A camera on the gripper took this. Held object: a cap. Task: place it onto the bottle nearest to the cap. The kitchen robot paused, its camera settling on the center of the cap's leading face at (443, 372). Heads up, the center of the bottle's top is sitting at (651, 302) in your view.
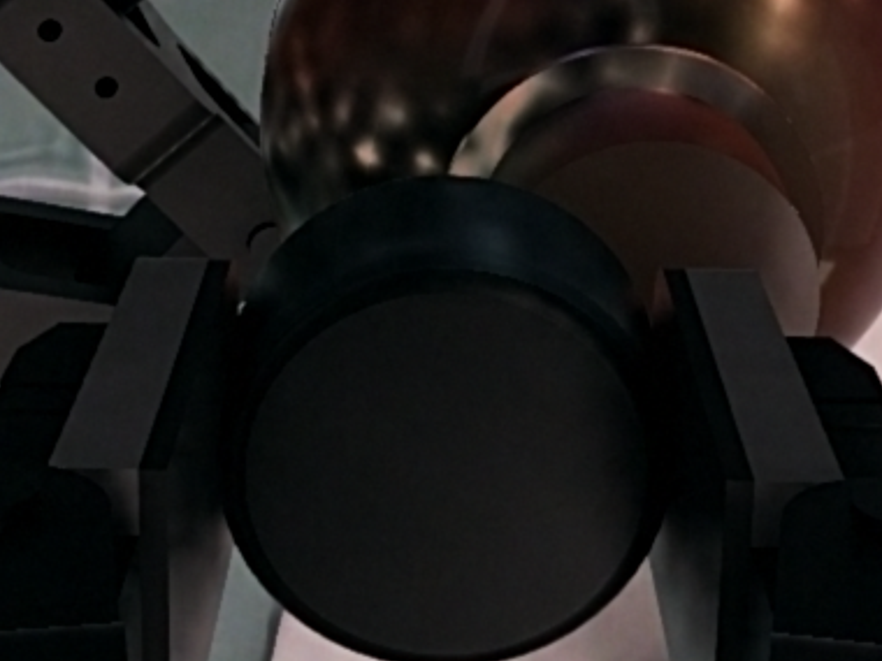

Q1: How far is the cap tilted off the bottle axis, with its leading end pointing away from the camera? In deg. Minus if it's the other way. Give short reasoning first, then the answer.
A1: Leading end at (443, 372)
10 mm back along its center line: (444, 434)
If it were straight, that would be at (446, 431)
The difference has a component of 2.2 px farther from the camera
At about 13.5 px/mm, that's 2.2 / 13.5 = 0.2 mm
Its back end leans asin(0.2 / 10) = 1° that way, so its leading end points closer to the camera
So: -1

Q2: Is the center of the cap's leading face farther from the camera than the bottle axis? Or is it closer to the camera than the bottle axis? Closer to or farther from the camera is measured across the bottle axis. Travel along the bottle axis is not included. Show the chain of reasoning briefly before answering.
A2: Leading end at (443, 372), bottle at (651, 302)
Gap along the axis ≈ 4.0 mm
Pushed straight on, it lands at (442, 351)
Its miss has a component of 12.5 px farther from the camera
Scale that way ≈ 12.56 px/mm
Offset = 12.5 / 12.56 = 1.0 mm
So: farther
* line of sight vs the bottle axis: 23°
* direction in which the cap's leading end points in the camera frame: [-0.01, -0.30, 0.96]
